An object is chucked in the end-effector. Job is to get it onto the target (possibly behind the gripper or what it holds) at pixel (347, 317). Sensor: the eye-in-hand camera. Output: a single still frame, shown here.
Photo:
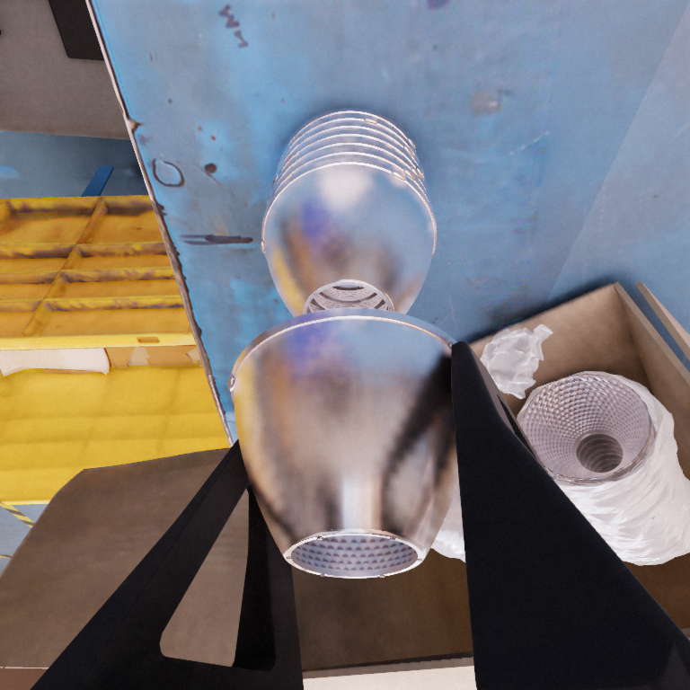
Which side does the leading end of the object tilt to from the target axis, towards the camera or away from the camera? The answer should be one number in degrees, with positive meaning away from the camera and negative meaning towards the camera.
0
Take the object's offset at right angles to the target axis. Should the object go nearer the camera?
Yes
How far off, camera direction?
2.8 mm too far from the camera.
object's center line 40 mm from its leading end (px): [354, 535]
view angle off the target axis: 43°
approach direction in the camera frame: [0.02, -0.73, 0.69]
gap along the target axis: 31.2 mm
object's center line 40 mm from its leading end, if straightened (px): [352, 535]
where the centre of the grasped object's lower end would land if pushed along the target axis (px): [353, 323]
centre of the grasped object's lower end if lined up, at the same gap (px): [346, 390]
